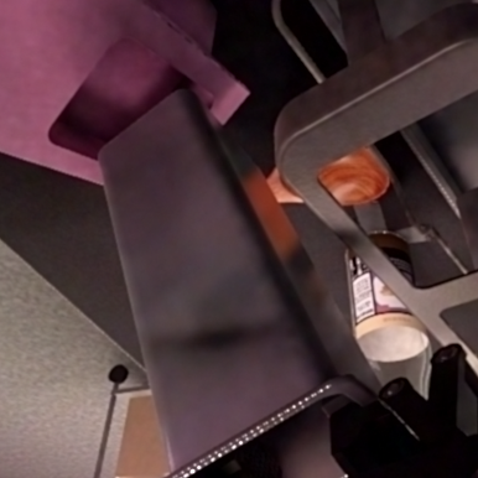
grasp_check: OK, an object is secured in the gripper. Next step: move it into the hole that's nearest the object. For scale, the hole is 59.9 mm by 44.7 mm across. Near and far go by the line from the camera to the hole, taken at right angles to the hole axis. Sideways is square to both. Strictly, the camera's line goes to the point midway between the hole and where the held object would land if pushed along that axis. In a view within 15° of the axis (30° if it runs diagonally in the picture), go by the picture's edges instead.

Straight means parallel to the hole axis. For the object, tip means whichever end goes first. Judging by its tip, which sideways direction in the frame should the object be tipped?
Left

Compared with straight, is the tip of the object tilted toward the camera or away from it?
The tip is tilted 17° away from the camera.

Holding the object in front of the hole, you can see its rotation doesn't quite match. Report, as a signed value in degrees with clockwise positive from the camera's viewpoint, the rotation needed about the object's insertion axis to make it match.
-9 degrees

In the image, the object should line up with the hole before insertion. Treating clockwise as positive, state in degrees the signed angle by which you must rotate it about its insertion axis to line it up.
-9°

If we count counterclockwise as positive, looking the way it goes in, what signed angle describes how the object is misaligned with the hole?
-9°

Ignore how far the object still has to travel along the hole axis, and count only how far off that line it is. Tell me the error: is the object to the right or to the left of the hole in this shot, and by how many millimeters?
To the right, 1 millimeter

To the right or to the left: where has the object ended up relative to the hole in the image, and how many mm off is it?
To the right, 1 mm

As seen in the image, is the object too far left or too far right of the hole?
Too far right

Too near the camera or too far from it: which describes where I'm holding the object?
Too far from it.

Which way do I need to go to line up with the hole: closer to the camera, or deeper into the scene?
Closer to the camera.
